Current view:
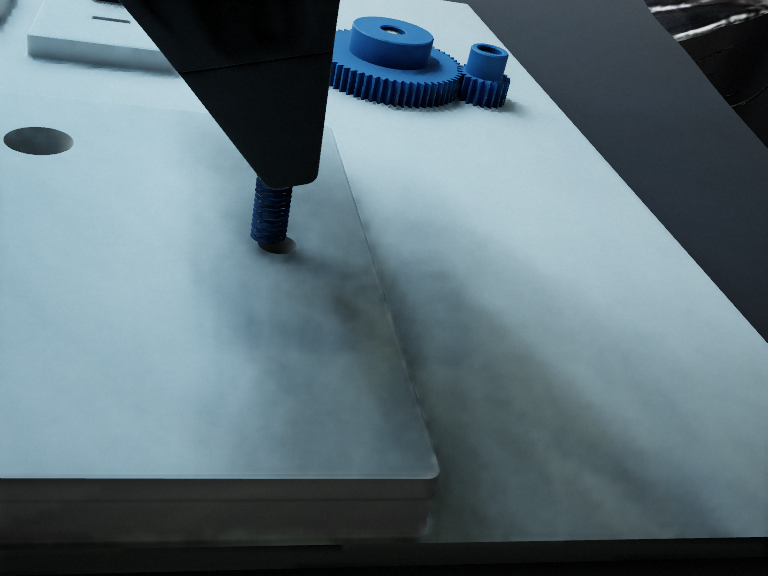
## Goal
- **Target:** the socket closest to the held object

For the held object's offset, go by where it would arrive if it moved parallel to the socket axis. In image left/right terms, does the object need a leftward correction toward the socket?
No
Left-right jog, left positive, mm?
-2.3 mm
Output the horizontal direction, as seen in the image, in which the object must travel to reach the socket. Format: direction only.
right
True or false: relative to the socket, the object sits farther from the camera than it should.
False
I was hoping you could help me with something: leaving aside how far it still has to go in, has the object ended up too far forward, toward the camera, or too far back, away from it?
forward
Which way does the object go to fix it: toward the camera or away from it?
Away from the camera, 1.0 mm.
